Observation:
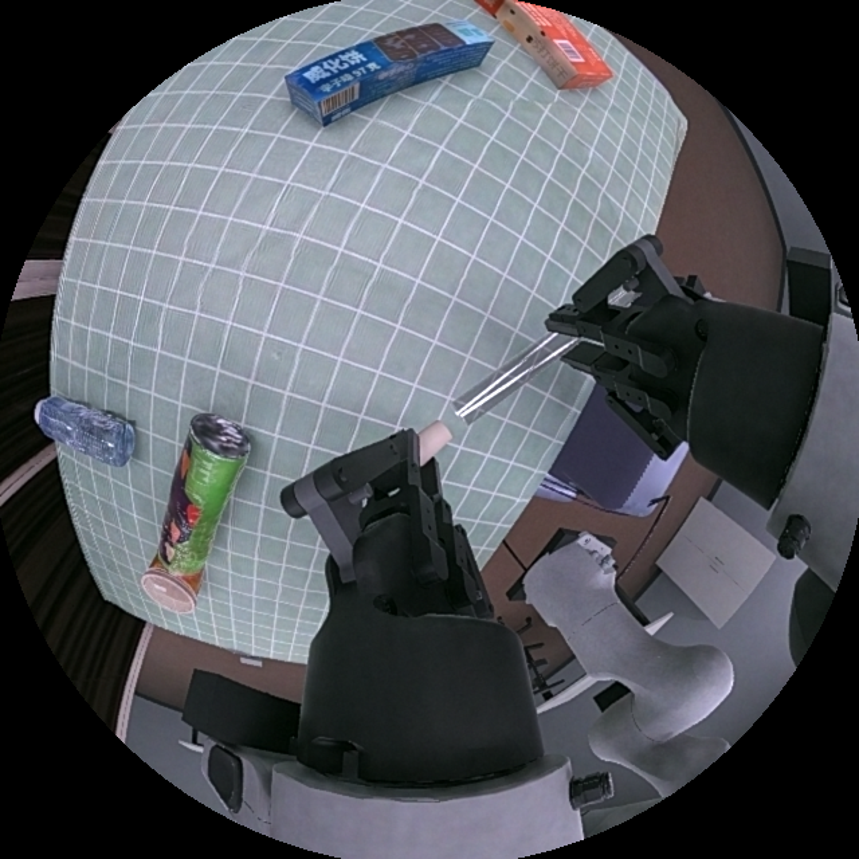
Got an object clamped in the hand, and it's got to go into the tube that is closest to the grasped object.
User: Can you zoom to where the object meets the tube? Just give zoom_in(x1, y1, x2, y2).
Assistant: zoom_in(360, 370, 500, 510)
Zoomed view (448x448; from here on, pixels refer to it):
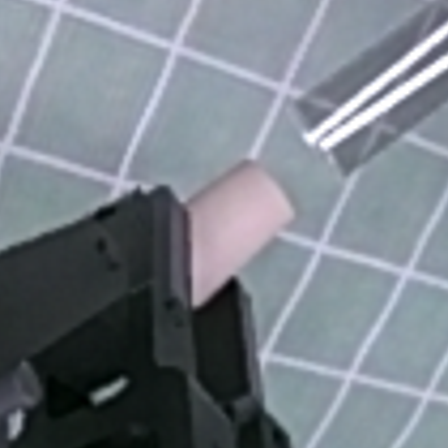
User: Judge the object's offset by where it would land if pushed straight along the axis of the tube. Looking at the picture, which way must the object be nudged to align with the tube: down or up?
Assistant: Up
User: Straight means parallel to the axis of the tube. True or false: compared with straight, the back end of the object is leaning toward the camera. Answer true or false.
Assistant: true
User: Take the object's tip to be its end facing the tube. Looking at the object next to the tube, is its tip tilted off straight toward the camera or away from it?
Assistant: Its tip is tilted off away from the camera.
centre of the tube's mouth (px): [313, 144]
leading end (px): [272, 186]
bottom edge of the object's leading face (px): [296, 216]
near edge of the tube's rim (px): [315, 142]
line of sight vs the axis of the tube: 85 degrees
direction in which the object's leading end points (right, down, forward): [0.78, -0.62, 0.10]
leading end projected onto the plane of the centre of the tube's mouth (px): [318, 152]
